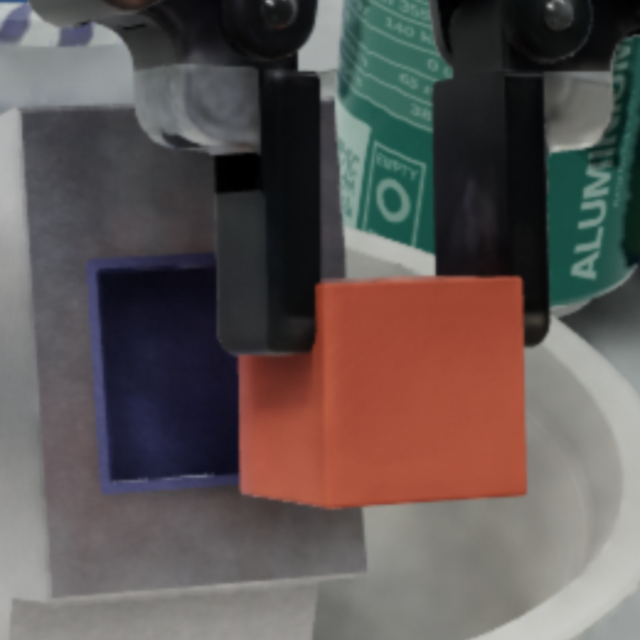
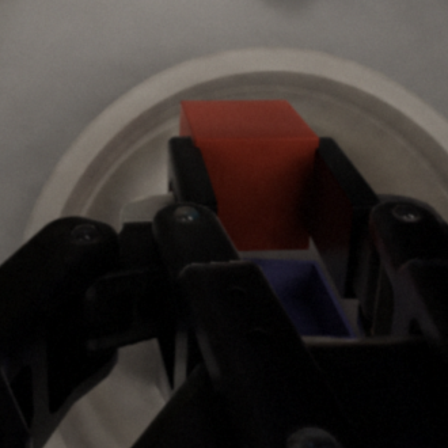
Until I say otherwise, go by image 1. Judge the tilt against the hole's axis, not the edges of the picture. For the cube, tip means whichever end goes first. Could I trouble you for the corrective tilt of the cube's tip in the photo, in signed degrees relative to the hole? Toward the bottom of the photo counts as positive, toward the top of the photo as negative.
+6°

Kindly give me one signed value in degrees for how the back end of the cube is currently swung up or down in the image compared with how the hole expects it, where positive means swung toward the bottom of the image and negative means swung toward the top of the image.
+6°

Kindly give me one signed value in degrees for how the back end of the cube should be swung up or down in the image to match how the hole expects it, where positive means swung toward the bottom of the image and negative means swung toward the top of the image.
-6°

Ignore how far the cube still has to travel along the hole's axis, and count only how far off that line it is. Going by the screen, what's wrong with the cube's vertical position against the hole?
It's low

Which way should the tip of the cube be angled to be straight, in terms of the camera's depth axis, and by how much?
Away from the camera, 4°

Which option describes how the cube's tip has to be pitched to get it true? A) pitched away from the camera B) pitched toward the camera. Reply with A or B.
A

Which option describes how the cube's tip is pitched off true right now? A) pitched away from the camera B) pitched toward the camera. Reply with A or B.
B

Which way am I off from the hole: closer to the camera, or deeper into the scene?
Deeper into the scene.
